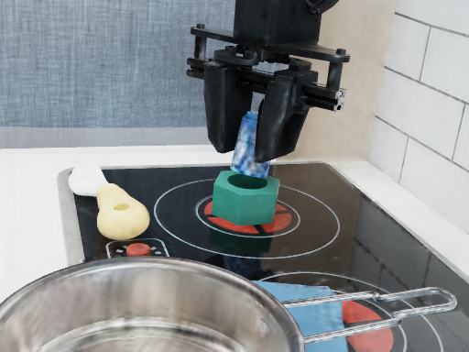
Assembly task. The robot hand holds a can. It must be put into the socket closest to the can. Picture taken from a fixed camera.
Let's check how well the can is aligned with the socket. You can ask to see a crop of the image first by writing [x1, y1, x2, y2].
[210, 110, 310, 210]
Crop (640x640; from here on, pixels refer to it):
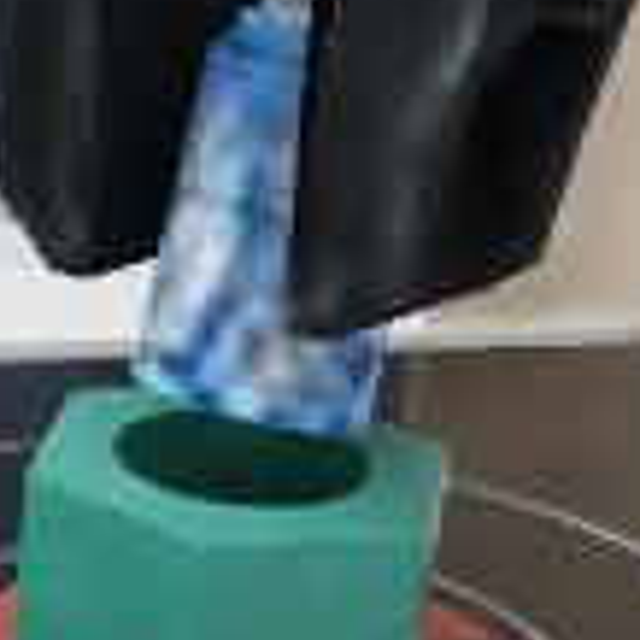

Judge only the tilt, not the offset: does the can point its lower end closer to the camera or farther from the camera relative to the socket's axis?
Closer

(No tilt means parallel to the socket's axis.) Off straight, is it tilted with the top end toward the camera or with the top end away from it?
Top away
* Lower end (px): x=246, y=405
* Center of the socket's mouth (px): x=242, y=456
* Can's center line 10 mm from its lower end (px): x=272, y=297
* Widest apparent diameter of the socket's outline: 259 px
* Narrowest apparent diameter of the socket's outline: 96 px
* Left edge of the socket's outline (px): x=113, y=443
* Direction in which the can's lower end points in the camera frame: [-0.24, 0.96, 0.14]
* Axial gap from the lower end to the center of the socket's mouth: 5.0 mm
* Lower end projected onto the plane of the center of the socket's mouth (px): x=240, y=456
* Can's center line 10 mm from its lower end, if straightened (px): x=257, y=300
